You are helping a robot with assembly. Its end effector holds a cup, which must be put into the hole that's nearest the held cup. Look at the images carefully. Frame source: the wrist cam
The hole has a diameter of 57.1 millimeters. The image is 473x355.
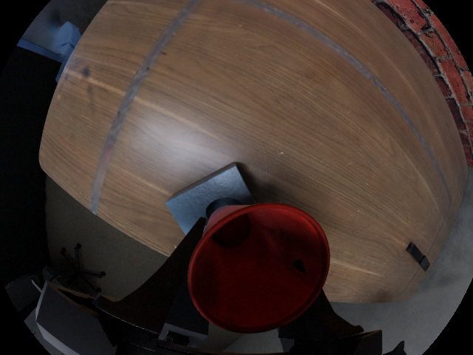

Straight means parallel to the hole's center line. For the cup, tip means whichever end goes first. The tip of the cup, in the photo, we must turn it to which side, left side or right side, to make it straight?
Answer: right

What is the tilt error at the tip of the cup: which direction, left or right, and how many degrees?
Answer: Left, 7°

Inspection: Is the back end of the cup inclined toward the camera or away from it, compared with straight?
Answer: The back end is inclined 15° toward the camera.

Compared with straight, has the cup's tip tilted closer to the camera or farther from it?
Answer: Farther from the camera.

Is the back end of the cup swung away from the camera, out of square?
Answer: No

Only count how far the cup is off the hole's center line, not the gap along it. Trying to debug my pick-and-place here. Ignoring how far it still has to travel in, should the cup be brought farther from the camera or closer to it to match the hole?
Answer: Closer

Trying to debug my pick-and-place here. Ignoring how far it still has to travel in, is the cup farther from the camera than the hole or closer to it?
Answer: Farther

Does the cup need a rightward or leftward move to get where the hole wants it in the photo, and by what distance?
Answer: Leftward, 3 mm

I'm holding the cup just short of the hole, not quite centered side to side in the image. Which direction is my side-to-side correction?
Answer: Leftward.
